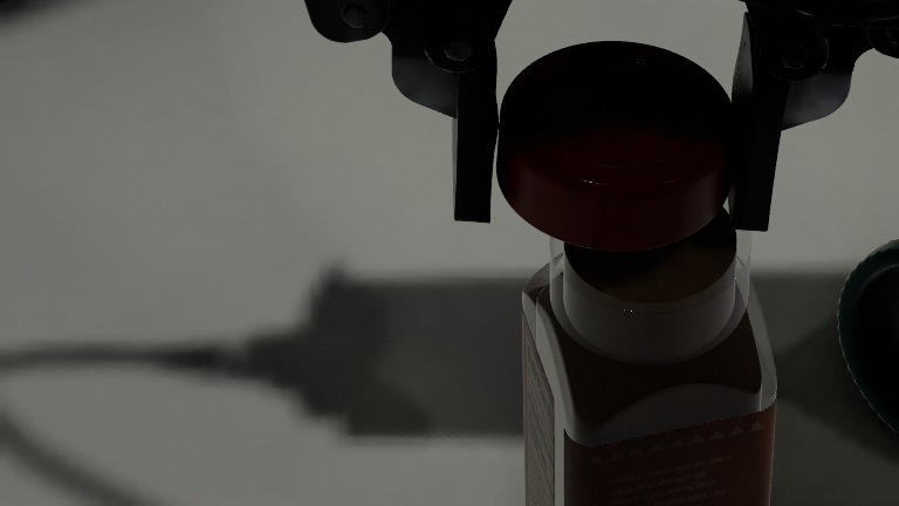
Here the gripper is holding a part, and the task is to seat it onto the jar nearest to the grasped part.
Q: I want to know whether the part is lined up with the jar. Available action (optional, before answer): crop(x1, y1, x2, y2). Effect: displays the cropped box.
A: crop(400, 0, 820, 420)
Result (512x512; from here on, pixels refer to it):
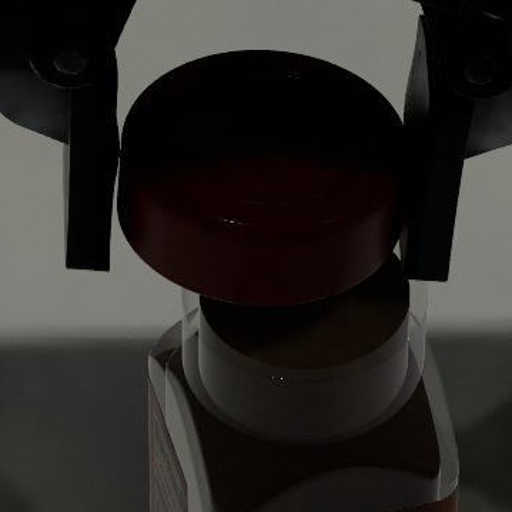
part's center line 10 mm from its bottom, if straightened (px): (260, 164)
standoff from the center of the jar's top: 10.7 mm
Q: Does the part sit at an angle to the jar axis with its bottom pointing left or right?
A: left
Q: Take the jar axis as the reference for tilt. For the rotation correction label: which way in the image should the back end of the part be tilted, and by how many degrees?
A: Left, 3°
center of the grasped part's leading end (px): (259, 210)
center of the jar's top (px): (304, 290)
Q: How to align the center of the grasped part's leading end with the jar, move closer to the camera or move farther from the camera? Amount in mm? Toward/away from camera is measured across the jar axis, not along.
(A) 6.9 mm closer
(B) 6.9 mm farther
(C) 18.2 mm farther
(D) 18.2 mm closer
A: A
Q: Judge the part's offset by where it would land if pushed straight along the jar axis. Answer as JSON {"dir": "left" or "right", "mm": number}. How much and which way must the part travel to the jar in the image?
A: {"dir": "right", "mm": 7.1}
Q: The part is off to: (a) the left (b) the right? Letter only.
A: a
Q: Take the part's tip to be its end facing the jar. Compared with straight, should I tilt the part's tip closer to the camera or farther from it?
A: Farther from the camera.
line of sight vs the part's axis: 48 degrees
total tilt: 5 degrees
